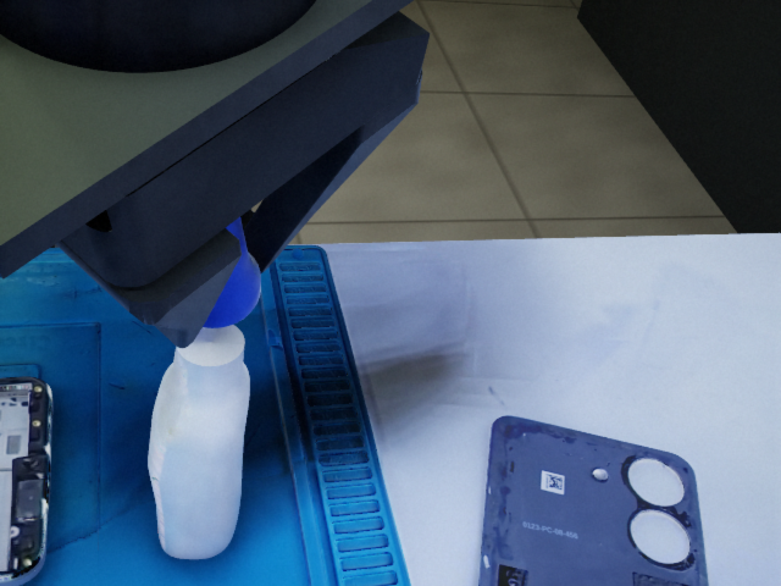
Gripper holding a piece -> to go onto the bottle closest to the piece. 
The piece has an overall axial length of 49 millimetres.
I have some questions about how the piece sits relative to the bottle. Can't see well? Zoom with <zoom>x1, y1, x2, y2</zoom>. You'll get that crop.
<zoom>130, 180, 330, 380</zoom>
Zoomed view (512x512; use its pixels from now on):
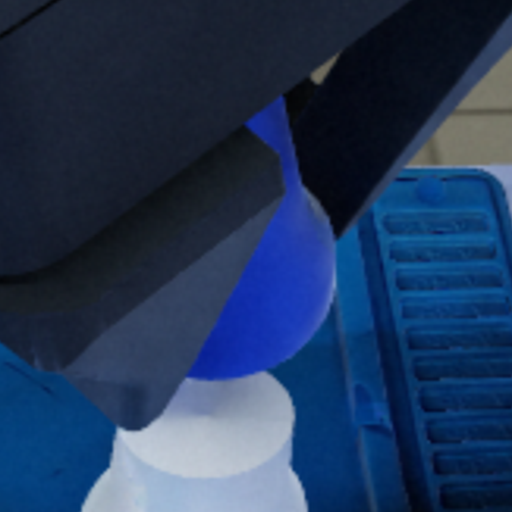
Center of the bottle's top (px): (207, 417)
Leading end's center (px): (217, 285)
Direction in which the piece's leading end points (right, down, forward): [-0.16, 0.54, 0.83]
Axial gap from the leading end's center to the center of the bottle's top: 18.5 mm
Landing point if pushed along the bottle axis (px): (212, 417)
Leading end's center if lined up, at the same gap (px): (212, 285)
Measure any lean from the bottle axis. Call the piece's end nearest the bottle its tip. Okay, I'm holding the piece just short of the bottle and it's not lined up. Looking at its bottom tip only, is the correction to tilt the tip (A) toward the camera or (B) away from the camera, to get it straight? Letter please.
A
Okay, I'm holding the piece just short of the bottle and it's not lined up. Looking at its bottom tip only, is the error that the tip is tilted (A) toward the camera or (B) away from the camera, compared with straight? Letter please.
B
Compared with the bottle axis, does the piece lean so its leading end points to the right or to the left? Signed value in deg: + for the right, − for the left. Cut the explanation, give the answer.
1.3
